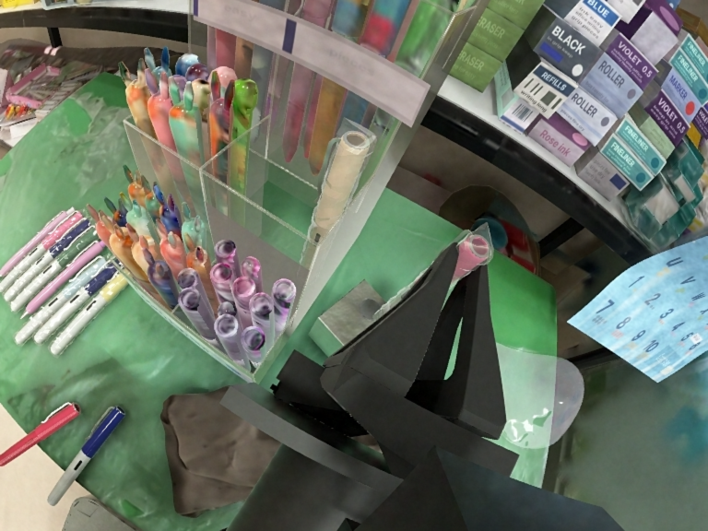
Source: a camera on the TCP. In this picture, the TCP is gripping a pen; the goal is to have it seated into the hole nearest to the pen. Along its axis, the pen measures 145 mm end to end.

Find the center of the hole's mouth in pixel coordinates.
(370, 309)
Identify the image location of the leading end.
(382, 319)
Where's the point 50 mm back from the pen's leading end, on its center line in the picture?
(405, 302)
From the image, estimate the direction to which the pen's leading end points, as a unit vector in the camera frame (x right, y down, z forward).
[-0.22, 0.37, 0.90]
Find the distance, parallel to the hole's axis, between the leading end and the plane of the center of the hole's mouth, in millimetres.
0.8 mm
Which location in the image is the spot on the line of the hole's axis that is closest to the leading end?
(370, 308)
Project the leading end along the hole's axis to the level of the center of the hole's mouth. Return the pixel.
(381, 319)
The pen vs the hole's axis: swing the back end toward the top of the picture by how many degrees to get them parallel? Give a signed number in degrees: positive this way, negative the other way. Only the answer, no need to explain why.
4
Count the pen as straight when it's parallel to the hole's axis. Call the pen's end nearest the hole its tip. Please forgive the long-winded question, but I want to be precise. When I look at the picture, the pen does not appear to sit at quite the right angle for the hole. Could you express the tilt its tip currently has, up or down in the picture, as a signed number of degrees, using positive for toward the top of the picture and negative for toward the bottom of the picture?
+4°
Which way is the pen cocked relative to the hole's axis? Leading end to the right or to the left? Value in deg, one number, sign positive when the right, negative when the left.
3
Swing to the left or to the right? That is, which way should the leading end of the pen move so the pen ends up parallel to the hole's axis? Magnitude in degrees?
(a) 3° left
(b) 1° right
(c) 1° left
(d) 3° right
a
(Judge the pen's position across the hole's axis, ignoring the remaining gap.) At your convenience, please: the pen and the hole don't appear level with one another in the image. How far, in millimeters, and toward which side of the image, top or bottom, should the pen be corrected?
Toward the top, 7.8 mm
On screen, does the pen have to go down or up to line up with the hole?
Up
